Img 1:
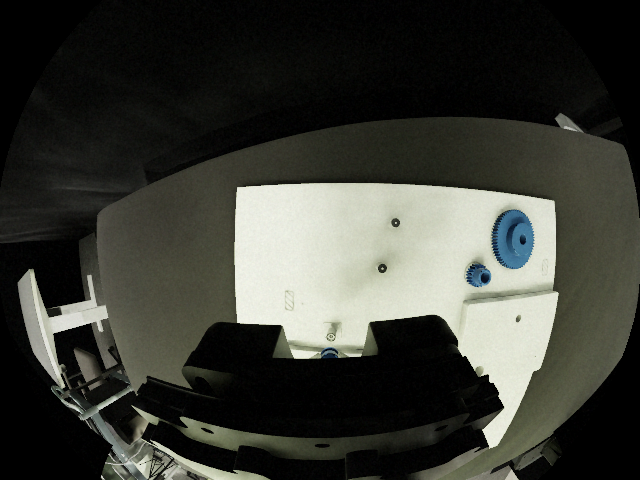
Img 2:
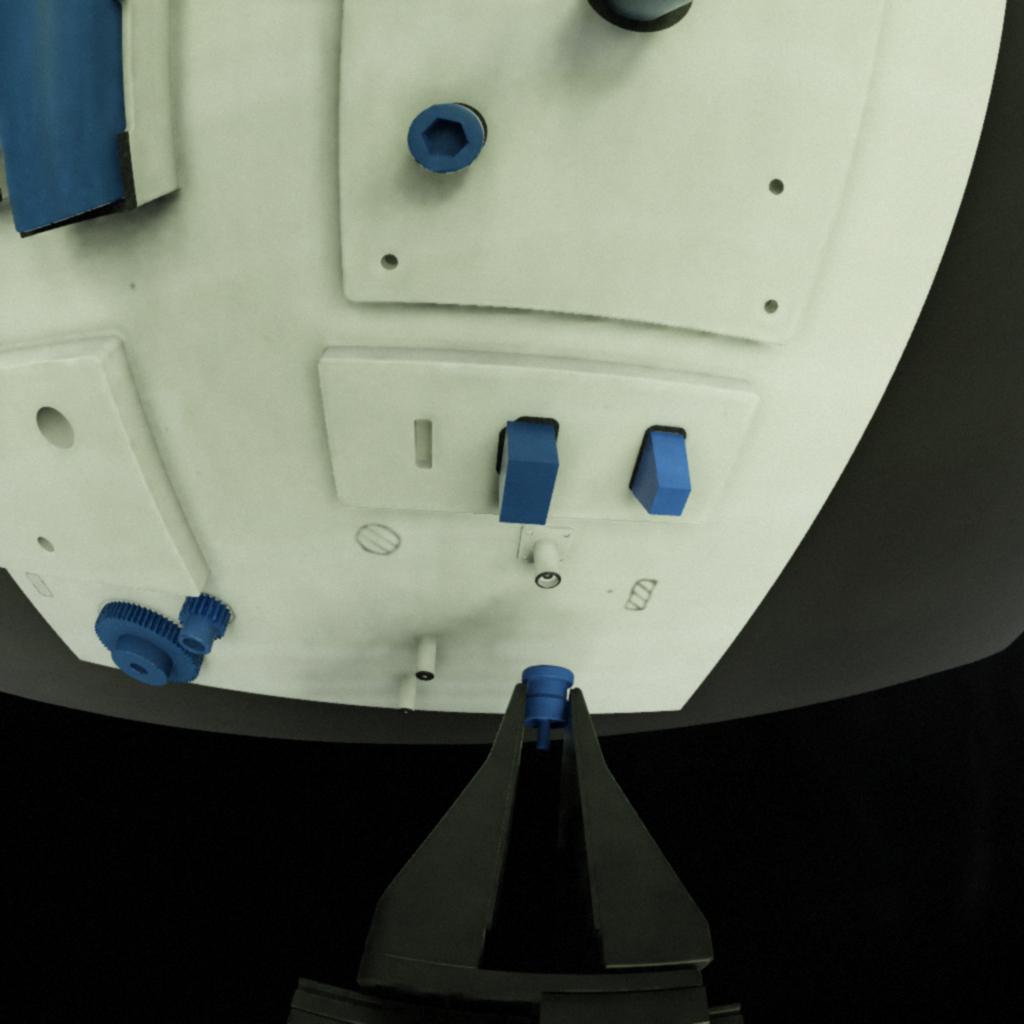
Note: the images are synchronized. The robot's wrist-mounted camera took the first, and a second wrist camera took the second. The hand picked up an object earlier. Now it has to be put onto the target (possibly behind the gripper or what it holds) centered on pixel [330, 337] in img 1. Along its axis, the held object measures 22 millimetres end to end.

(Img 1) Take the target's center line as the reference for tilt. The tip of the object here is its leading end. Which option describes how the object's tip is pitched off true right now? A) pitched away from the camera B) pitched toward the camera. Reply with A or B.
A
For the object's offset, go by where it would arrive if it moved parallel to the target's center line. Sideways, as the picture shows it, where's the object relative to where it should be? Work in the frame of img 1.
Too far right
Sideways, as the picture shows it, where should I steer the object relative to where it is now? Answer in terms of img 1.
Further left
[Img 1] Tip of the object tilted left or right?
Left
